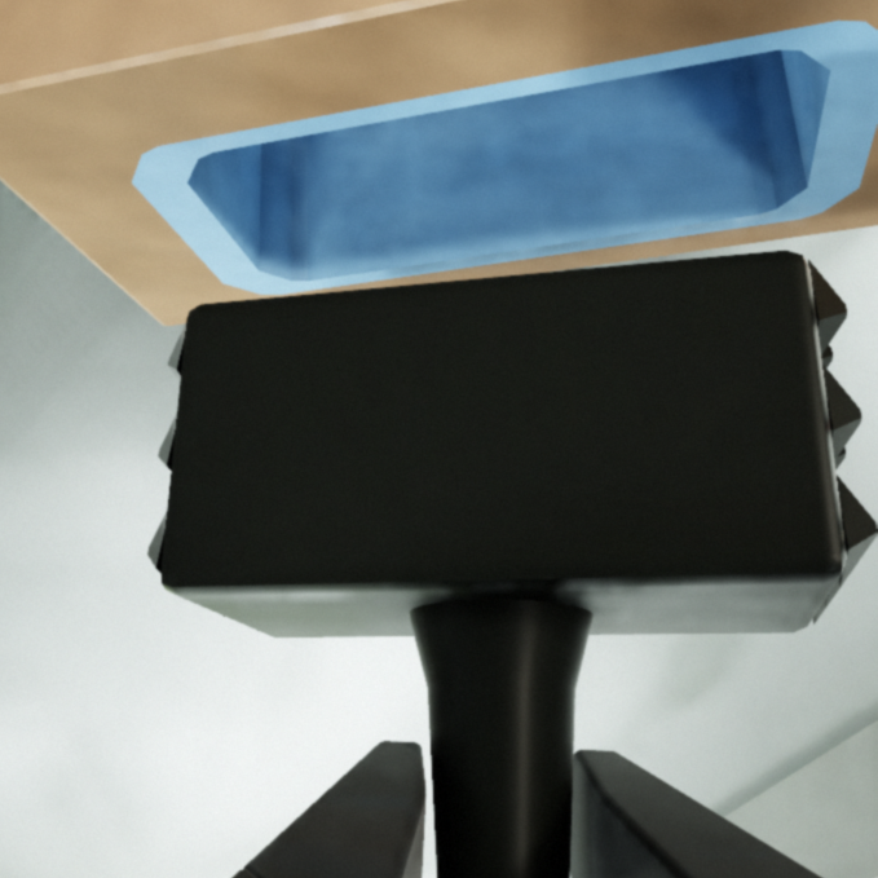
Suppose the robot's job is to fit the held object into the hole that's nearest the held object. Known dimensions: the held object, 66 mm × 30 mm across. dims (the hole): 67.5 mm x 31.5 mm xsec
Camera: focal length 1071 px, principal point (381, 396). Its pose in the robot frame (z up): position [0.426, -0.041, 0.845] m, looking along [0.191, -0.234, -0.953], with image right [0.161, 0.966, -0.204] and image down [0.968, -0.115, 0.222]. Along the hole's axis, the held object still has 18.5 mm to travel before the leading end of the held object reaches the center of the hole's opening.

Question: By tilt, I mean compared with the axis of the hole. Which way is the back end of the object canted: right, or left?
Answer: It's canted left.
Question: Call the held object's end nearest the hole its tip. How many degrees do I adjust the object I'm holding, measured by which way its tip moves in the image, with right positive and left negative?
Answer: -3°
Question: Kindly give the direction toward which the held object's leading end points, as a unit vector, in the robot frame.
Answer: [-0.83, 0.05, -0.55]
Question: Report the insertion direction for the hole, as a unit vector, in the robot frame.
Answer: [-0.84, 0.00, -0.54]
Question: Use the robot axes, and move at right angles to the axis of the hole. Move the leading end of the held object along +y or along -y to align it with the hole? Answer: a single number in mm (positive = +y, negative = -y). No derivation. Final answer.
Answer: 2
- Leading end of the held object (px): (497, 334)
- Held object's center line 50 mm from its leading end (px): (502, 837)
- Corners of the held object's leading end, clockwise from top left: (176, 299), (817, 239), (787, 365), (275, 400)
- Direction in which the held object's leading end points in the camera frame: [0.03, -0.93, 0.36]
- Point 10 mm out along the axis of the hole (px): (508, 263)
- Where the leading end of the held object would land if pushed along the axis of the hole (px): (486, 185)
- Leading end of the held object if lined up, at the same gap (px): (514, 334)
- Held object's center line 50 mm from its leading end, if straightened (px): (532, 837)
